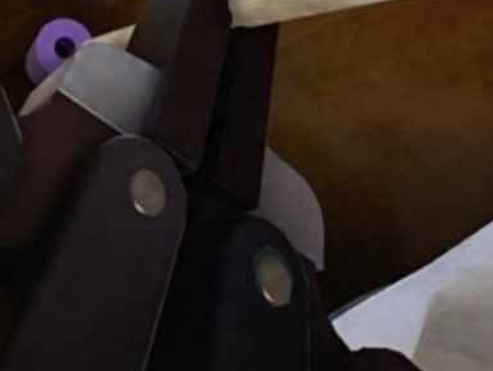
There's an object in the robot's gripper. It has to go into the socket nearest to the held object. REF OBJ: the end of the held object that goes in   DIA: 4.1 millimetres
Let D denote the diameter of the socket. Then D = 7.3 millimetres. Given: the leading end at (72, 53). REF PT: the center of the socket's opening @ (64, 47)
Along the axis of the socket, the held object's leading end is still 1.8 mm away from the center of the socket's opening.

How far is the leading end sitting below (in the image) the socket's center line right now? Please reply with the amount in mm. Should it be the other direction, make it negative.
2.4
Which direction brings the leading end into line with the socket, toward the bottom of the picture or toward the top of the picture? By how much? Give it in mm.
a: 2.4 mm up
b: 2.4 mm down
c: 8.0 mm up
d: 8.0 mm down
a
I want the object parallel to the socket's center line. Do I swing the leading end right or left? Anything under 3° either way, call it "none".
Right
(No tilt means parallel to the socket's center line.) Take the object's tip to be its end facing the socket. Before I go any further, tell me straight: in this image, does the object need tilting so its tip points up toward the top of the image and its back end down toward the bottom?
No
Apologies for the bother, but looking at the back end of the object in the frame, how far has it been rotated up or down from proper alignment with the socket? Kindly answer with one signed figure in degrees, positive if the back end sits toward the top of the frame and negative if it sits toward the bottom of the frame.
-5°
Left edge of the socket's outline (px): (54, 46)
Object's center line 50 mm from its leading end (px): (123, 40)
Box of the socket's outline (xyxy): [54, 36, 74, 57]
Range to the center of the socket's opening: 17.8 cm
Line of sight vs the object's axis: 15°
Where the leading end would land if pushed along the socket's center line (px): (71, 54)
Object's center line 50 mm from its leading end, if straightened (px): (105, 22)
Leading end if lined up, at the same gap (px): (65, 46)
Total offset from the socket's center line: 3.4 mm
